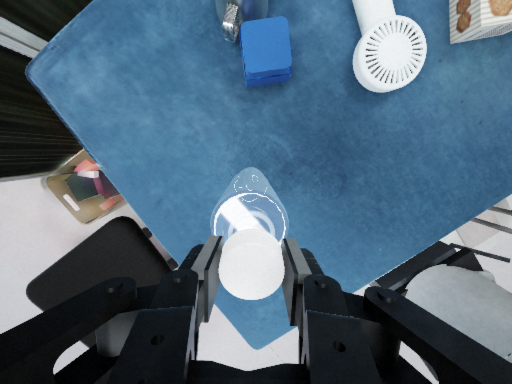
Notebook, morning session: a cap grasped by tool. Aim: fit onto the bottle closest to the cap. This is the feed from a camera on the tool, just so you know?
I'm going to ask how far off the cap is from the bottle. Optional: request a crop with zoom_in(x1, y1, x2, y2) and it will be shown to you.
zoom_in(200, 210, 330, 340)
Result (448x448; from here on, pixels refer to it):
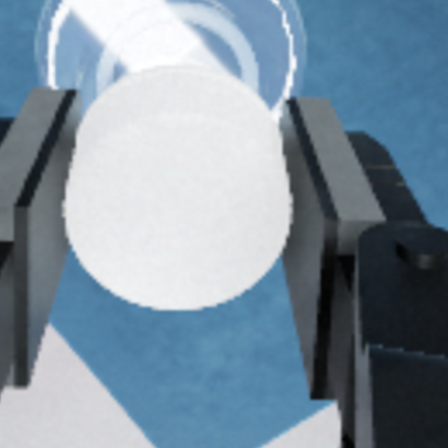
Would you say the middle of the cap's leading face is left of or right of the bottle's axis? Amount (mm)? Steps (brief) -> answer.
Leading end at (178, 158), bottle at (177, 85)
Gap along the axis ≈ 30.6 mm
Pushed straight on, it lands at (179, 85)
Its miss has a component of 1.8 px right
Scale that way ≈ 5.22 px/mm
Offset = 1.8 / 5.22 = 0.3 mm
Answer: 0.3 mm right
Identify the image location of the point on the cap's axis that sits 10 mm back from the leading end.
(178, 197)
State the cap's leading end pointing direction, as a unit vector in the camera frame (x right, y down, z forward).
[-0.01, -0.27, 0.96]
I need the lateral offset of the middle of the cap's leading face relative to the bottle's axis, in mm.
0.3
